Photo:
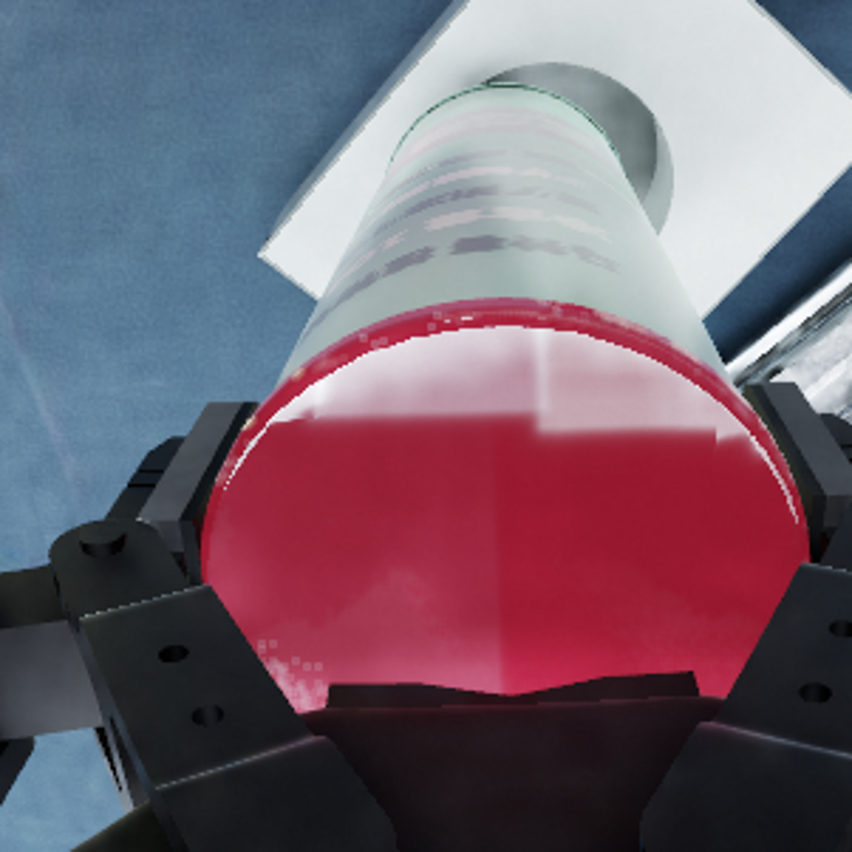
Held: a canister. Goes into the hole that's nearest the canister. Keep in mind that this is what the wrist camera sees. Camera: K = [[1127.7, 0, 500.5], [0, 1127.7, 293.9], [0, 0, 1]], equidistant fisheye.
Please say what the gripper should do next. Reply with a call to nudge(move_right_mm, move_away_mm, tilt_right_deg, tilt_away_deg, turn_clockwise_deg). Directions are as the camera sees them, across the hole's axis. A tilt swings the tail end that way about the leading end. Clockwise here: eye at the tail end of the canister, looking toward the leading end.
nudge(13.2, -3.6, 0, 5, 0)
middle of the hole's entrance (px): (550, 184)
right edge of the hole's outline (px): (673, 173)
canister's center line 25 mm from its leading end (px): (505, 226)
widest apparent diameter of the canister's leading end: 246 px
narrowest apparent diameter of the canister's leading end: 238 px
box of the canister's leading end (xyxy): [382, 82, 627, 322]
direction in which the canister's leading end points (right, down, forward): [0.00, -0.30, 0.96]
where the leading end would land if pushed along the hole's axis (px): (504, 201)
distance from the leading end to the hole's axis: 14 mm
